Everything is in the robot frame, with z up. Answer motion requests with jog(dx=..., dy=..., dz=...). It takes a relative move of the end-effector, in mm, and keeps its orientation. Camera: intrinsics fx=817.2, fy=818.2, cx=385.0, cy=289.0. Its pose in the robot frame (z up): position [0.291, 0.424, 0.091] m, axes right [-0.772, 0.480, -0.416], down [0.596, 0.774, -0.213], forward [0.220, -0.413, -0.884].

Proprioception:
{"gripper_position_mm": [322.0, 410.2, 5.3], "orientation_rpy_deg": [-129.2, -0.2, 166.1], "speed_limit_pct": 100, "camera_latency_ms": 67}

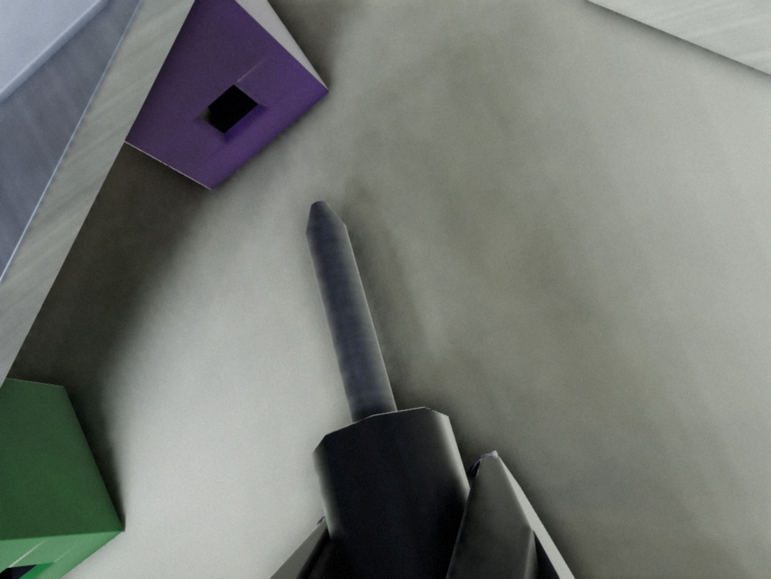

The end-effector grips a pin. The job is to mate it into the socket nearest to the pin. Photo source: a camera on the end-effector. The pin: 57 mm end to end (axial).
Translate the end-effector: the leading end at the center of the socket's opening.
jog(dx=3.2, dy=-17.9, dz=2.0)
